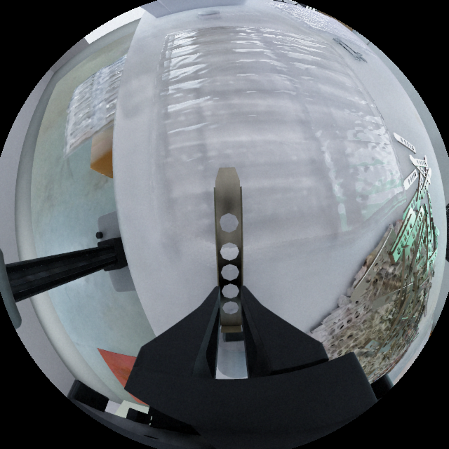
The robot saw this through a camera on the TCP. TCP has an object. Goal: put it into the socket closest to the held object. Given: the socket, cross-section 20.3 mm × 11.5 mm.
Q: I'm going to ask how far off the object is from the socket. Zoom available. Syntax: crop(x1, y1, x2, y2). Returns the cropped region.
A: crop(190, 250, 290, 350)
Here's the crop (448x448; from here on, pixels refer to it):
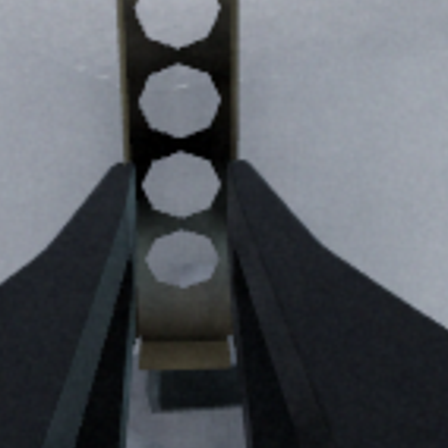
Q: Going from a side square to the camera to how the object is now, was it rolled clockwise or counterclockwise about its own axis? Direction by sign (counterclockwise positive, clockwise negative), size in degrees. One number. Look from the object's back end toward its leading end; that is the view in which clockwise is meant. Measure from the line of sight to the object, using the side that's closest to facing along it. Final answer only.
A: 0
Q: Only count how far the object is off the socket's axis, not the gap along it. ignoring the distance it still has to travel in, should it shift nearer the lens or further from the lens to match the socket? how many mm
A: nearer the lens, 2.9 mm
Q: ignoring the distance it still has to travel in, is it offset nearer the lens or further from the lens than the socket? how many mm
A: further from the lens, 2.9 mm
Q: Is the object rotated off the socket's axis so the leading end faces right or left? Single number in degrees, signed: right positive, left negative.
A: -1
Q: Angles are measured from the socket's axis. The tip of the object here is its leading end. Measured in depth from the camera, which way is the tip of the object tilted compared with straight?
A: Away from the camera
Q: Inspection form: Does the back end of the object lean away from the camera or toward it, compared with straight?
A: The back end leans 7° toward the camera.
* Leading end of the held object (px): (184, 354)
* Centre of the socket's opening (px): (213, 386)
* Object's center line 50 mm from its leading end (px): (180, 110)
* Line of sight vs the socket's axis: 50 deg
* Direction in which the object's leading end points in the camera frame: [0.03, 0.99, 0.13]
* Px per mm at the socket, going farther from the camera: 3.4
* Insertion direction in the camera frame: [0.04, 1.00, 0.01]
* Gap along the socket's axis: 5.7 mm
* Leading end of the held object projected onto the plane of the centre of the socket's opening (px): (185, 377)
